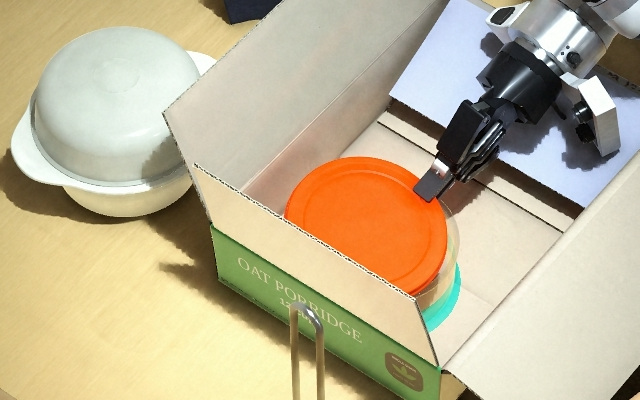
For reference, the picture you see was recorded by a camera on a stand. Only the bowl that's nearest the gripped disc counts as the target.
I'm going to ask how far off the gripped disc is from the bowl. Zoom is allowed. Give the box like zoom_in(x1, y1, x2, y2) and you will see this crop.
zoom_in(180, 80, 470, 370)
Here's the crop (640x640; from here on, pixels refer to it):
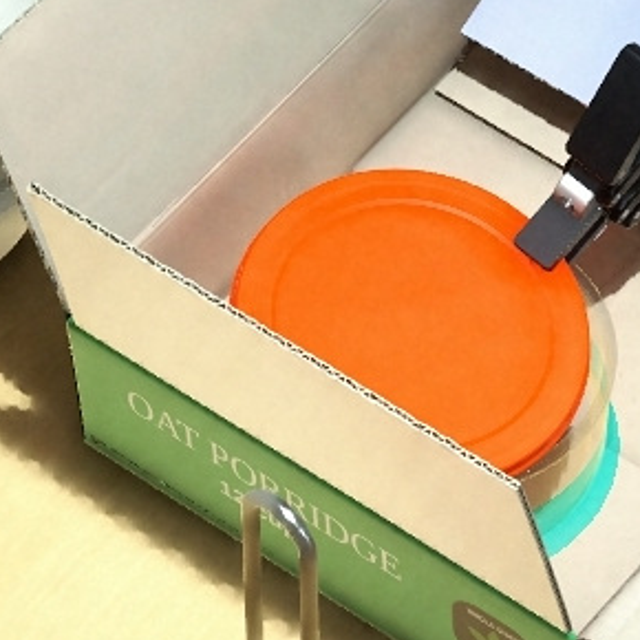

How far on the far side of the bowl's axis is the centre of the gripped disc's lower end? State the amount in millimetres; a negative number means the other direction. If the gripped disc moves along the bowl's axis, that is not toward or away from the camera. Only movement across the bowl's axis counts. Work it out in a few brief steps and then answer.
Lower end at (409, 333), bowl at (447, 348)
Gap along the axis ≈ 19.0 mm
Pushed straight on, it lands at (409, 359)
Its miss has a component of 11.0 px nearer to the camera
Scale that way ≈ 1.84 px/mm
Offset = 11.0 / 1.84 = 6.0 mm
Final answer: -6.0

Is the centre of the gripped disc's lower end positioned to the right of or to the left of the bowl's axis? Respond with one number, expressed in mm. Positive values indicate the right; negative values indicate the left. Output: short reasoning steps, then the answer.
Lower end at (409, 333), bowl at (447, 348)
Gap along the axis ≈ 19.0 mm
Pushed straight on, it lands at (409, 359)
Its miss has a component of 37.5 px to the left
Scale that way ≈ 2.28 px/mm
Offset = 37.5 / 2.28 = 16.4 mm
Final answer: -16.4

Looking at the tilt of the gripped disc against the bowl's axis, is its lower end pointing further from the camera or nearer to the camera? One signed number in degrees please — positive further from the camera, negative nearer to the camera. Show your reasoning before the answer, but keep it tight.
Lower end at (409, 333)
10 mm back along its center line: (413, 322)
If it were straight, that would be at (409, 319)
The difference has a component of 2.3 px nearer to the camera
At about 1.85 px/mm, that's 2.3 / 1.85 = 1.2 mm
Its tail end leans asin(1.2 / 10) = 7° that way, so its lower end points further from the camera
Final answer: 7

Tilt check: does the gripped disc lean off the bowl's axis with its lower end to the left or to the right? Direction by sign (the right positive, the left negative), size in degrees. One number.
-10

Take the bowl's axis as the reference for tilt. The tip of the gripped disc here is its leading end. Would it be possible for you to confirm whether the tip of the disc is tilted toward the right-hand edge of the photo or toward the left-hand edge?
It is tilted toward the left-hand edge.

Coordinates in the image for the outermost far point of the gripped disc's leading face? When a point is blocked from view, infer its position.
(414, 176)

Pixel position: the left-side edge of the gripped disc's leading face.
(227, 317)

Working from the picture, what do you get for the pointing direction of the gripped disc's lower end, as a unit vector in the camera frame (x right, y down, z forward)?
[-0.16, 0.49, 0.86]
